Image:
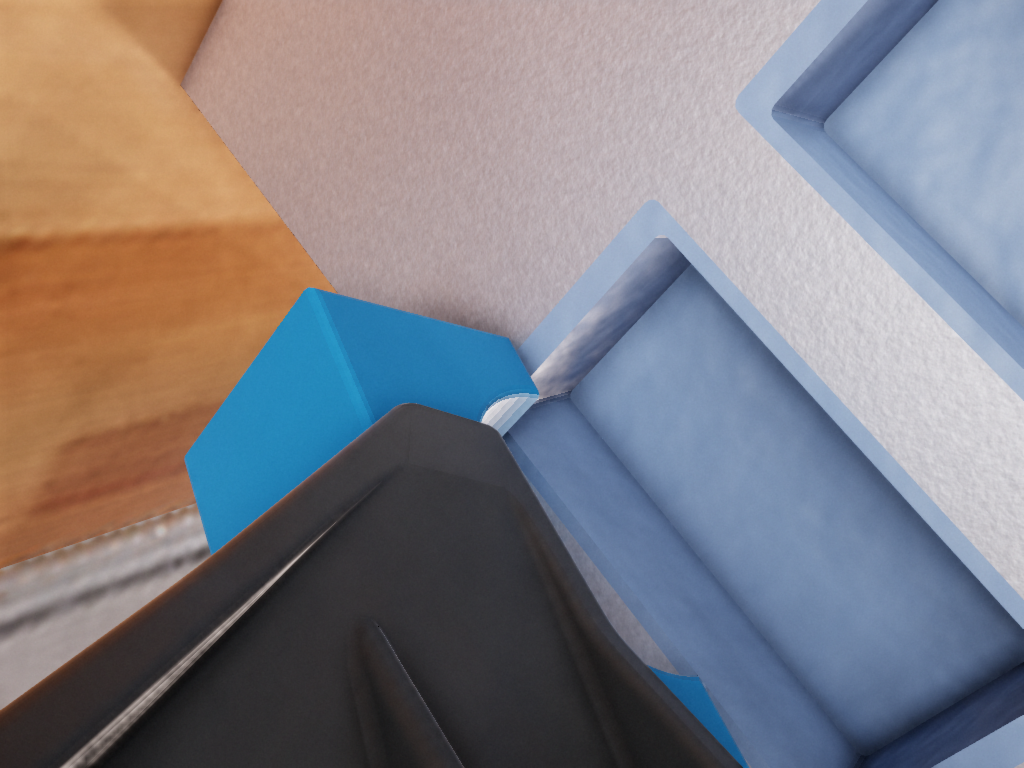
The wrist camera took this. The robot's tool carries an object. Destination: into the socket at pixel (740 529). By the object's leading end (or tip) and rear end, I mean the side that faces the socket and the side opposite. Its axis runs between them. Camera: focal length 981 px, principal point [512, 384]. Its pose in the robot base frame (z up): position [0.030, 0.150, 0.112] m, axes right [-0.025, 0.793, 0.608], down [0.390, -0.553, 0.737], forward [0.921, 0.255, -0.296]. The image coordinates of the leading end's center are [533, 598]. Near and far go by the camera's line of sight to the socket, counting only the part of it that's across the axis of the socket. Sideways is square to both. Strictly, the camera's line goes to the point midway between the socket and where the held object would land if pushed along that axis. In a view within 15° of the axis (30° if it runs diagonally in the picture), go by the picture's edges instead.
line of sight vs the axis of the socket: 27°
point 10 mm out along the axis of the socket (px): [705, 554]
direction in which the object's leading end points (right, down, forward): [0.69, 0.14, 0.71]
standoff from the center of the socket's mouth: 10.7 mm
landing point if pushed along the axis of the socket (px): [578, 572]
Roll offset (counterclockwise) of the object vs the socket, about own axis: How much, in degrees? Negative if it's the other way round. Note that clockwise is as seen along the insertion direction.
1
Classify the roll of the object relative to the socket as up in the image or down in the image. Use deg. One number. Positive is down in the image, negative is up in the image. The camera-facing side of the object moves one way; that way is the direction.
-1
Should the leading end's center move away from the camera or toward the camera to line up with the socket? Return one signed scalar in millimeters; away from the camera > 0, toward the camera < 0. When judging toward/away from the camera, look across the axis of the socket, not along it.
-22.3
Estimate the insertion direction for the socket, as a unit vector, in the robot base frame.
[0.69, 0.73, 0.00]
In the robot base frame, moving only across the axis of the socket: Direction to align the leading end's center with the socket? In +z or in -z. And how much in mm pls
+z, 9.0 mm
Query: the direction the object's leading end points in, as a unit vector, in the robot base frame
[0.69, 0.65, 0.32]
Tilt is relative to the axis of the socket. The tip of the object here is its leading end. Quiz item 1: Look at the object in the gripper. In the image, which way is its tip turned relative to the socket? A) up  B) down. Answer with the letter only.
B
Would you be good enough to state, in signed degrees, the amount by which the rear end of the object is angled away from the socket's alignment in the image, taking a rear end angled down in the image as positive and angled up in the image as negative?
-19°
